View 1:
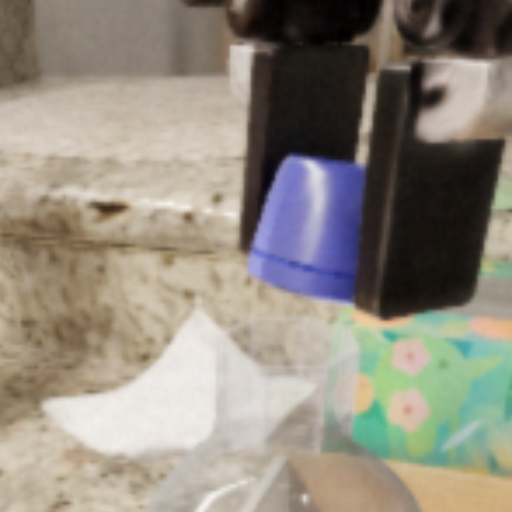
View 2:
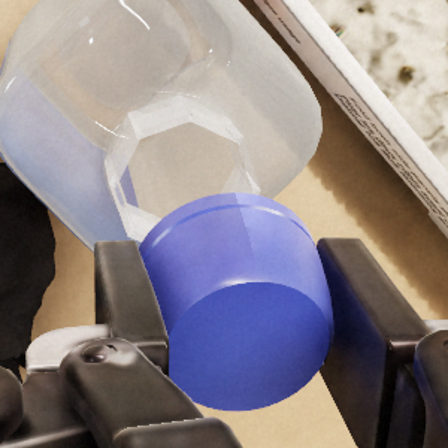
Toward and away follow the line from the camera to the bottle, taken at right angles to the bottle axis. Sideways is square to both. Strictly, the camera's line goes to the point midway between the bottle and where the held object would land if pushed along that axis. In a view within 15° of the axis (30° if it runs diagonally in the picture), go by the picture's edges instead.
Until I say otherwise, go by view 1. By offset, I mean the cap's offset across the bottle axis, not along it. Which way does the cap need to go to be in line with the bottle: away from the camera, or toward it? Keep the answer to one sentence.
It needs to go toward the camera.
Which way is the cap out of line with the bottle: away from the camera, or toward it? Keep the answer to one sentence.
It is out of line away from the camera.
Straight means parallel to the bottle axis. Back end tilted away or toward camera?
away
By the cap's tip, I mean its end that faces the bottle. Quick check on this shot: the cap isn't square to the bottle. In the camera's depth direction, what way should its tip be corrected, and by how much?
Away from the camera, 10°
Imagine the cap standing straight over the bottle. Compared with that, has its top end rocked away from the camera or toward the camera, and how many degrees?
Away from the camera, 10 degrees.
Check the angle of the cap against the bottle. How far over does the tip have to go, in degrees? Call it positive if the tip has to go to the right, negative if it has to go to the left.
+10°
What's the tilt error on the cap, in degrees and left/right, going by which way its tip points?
10° left
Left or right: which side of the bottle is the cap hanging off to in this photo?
right
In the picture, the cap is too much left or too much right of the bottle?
Too much right
